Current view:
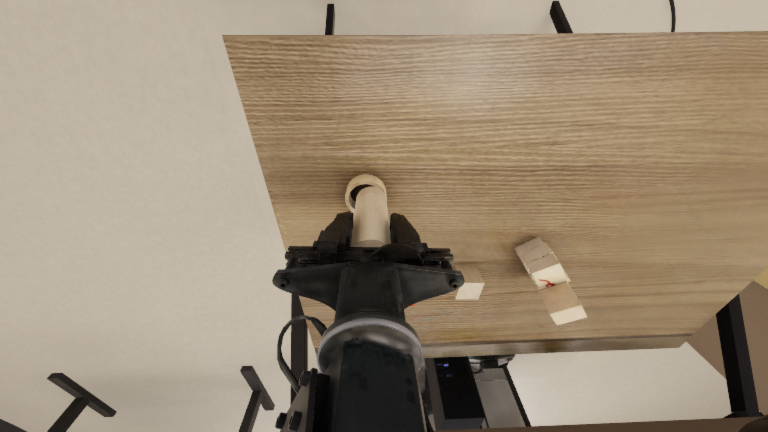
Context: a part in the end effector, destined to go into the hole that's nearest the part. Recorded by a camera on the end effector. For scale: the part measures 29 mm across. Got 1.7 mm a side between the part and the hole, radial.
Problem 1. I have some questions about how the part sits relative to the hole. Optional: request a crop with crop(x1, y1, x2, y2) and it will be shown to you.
crop(310, 170, 430, 290)
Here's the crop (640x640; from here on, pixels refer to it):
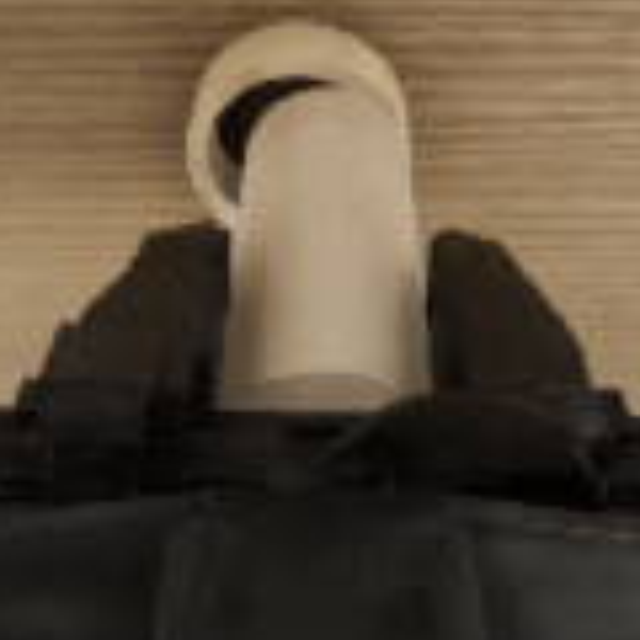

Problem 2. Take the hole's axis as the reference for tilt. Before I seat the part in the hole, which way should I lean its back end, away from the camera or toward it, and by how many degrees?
Away from the camera, by 5 degrees.

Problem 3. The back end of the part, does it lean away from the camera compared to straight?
No

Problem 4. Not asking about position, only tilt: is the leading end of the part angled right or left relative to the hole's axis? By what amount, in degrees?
0°

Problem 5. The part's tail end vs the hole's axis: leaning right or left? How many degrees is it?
0°
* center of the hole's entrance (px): (298, 157)
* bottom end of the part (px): (327, 162)
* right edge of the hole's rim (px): (387, 161)
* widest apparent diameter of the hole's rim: 178 px
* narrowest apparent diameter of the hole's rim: 153 px
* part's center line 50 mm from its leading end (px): (326, 303)
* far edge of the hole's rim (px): (295, 232)
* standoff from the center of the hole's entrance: 0.49 cm
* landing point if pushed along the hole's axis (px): (327, 149)
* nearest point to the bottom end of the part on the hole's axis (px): (297, 170)
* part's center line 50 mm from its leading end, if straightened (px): (323, 329)
